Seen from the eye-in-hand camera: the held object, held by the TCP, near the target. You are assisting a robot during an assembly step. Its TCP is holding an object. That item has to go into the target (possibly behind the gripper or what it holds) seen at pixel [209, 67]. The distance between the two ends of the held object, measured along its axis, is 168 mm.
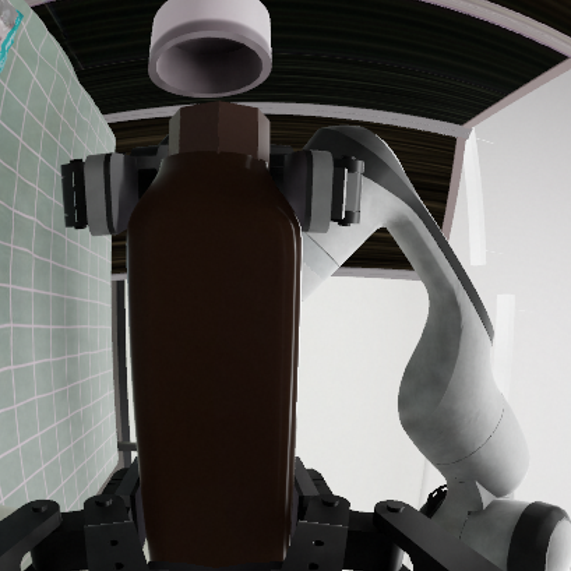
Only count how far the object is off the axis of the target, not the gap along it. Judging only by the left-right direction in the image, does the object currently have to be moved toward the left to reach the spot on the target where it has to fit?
Yes

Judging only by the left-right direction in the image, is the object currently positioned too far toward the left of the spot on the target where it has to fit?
No

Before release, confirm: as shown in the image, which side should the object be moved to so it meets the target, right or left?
Left

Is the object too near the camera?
No

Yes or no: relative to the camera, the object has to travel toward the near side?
Yes

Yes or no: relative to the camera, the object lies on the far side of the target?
Yes

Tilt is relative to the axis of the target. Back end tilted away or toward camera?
away

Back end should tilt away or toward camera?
toward
